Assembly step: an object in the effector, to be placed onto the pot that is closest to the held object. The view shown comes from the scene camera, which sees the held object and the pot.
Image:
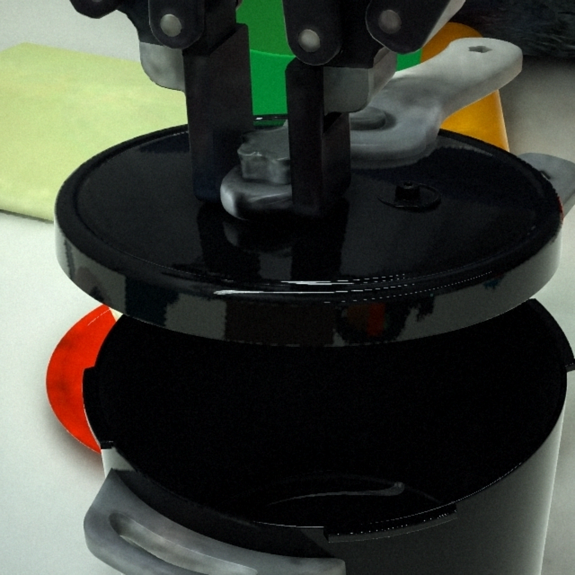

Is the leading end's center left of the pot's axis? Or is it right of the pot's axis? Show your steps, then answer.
Leading end at [307, 238], pot at [329, 366]
Gap along the axis ≈ 20.4 mm
Pushed straight on, it lands at [309, 306]
Its miss has a component of 18.3 px left
Scale that way ≈ 4.07 px/mm
Offset = 18.3 / 4.07 = 4.5 mm
=> left
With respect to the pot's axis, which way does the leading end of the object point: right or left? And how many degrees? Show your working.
Leading end at [307, 238]
10 mm back along its center line: [308, 200]
If it were straight, that would be at [307, 203]
The difference has a component of 1.4 px right
At about 4.13 px/mm, that's 1.4 / 4.13 = 0.3 mm
Its tail end leans asin(0.3 / 10) = 2° that way, so its leading end points left
=> 2 deg left
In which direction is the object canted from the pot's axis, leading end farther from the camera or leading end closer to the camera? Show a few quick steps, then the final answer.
If it were straight, the object would be seen about 57° from end-on
It's seen about 67° from end-on
Its tail end leans 67 - 57 = 10° farther from the camera, so its leading end points closer to the camera
=> closer
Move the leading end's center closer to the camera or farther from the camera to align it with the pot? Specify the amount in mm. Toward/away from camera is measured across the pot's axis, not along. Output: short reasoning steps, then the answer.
Leading end at [307, 238], pot at [329, 366]
Gap along the axis ≈ 20.4 mm
Pushed straight on, it lands at [309, 306]
Its miss has a component of 60.7 px farther from the camera
Scale that way ≈ 2.4 px/mm
Offset = 60.7 / 2.4 = 25.3 mm
=> 25.3 mm closer
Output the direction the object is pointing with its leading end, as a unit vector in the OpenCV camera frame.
[-0.01, 0.91, 0.41]
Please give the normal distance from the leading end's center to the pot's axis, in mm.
25.7
